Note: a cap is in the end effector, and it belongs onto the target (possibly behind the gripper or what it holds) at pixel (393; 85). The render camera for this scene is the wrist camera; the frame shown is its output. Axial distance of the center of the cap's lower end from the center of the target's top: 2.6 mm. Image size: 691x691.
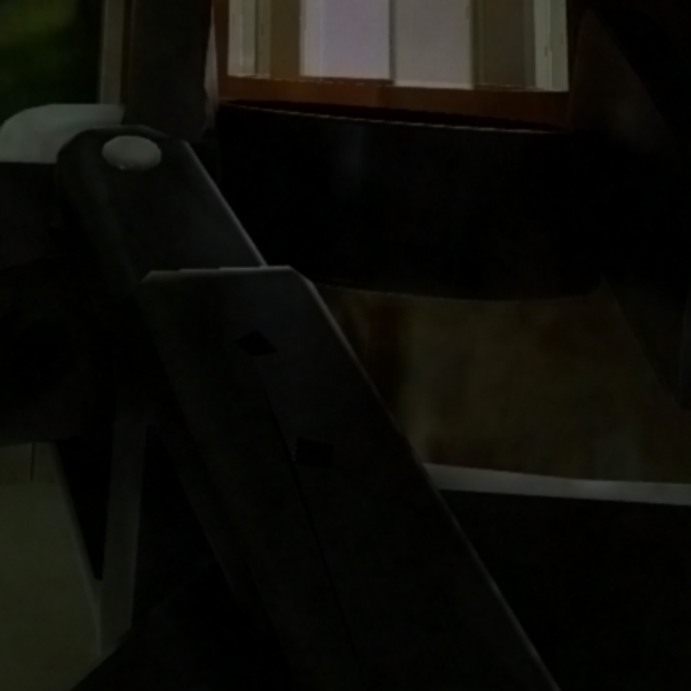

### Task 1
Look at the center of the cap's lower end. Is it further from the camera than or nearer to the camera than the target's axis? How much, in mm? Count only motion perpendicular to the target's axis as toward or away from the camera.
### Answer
Unclear from this view: somewhere between 1 mm nearer and 27 mm further. I'd look again from closer, or from another side.

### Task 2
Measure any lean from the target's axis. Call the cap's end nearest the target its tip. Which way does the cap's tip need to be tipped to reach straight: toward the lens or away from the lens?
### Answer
Away from the lens, by 3°.

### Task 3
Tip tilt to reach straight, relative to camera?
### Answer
3° away from the camera.

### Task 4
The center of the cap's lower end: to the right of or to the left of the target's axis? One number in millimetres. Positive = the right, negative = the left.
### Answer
0

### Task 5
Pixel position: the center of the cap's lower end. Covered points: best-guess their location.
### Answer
[395, 111]

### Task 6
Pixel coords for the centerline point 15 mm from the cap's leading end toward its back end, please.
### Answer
[393, 264]

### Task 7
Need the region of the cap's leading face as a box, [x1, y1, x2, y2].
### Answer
[208, 97, 593, 129]

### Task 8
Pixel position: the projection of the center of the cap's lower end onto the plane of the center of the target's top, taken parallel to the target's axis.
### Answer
[395, 86]
